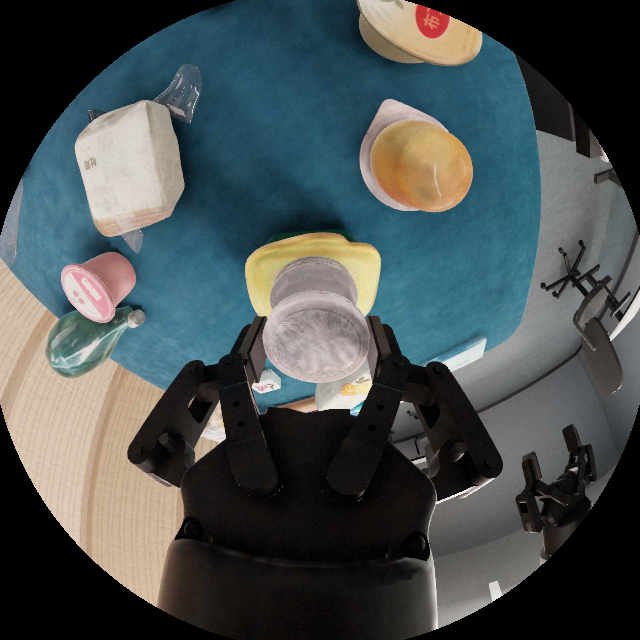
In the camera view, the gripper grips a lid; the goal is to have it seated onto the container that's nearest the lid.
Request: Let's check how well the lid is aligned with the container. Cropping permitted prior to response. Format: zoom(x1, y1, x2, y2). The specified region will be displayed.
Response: zoom(250, 220, 420, 390)
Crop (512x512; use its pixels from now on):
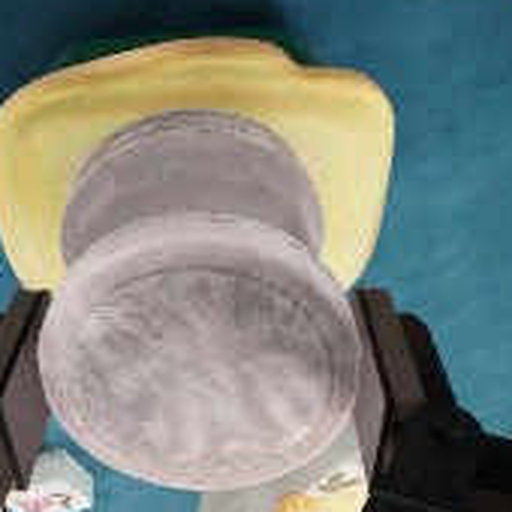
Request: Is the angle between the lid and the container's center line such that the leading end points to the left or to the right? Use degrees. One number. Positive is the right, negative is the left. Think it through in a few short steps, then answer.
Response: Leading end at (200, 352)
10 mm back along its center line: (198, 384)
If it were straight, that would be at (204, 393)
The difference has a component of 4.9 px to the left
At about 5.28 px/mm, that's 4.9 / 5.28 = 0.9 mm
Its tail end leans asin(0.9 / 10) = 5° that way, so its leading end points to the right
Answer: 5
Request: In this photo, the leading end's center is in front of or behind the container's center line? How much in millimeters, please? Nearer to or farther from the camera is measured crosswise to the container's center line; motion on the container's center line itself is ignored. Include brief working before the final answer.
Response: Leading end at (200, 352), container at (196, 270)
Gap along the axis ≈ 24.5 mm
Pushed straight on, it lands at (193, 267)
Its miss has a component of 2.8 px toward the viewer
Scale that way ≈ 3.19 px/mm
Offset = 2.8 / 3.19 = 0.9 mm
Answer: 0.9 mm in front
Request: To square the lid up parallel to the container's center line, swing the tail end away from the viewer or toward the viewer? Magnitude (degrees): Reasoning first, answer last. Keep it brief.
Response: Leading end at (200, 352)
10 mm back along its center line: (198, 384)
If it were straight, that would be at (204, 393)
The difference has a component of 7.6 px toward the viewer
At about 3.07 px/mm, that's 7.6 / 3.07 = 2.5 mm
Its tail end leans asin(2.5 / 10) = 14° that way, so its leading end points away from the viewer
Answer: 14° away
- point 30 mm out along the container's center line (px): (205, 377)
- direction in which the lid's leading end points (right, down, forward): [0.03, -0.54, 0.84]
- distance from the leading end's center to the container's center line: 1.0 mm
